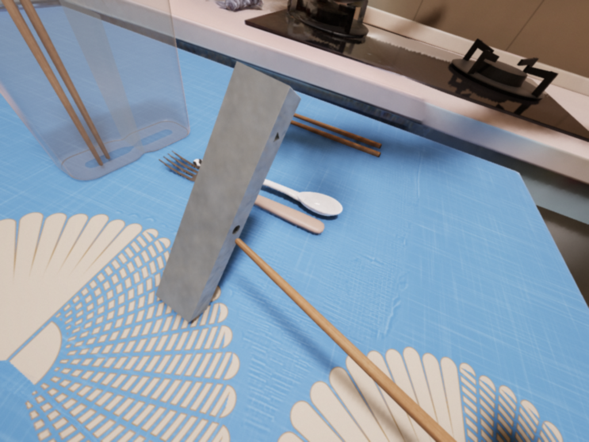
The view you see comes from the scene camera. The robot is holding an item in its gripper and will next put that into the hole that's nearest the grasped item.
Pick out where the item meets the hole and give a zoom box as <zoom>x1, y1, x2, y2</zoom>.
<zoom>190, 190, 290, 290</zoom>
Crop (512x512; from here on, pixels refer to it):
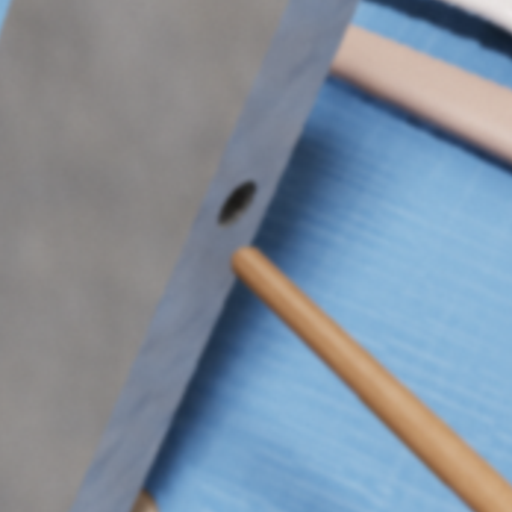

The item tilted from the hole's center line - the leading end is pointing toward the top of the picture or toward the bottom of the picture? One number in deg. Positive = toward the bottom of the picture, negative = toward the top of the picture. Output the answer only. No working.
-9

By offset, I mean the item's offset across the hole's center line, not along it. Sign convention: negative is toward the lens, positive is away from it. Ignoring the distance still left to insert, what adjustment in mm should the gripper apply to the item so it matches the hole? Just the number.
2

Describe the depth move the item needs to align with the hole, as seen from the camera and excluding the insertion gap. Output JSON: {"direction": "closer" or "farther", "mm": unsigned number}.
{"direction": "farther", "mm": 2}

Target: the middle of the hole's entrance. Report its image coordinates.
(237, 204)

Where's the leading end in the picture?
(237, 253)

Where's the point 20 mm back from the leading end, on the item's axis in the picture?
(359, 370)

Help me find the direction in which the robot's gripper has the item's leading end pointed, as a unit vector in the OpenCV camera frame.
[-0.74, -0.65, 0.19]

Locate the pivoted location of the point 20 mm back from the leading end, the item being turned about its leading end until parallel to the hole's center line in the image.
(375, 348)

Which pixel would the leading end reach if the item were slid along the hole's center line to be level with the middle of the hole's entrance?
(207, 232)
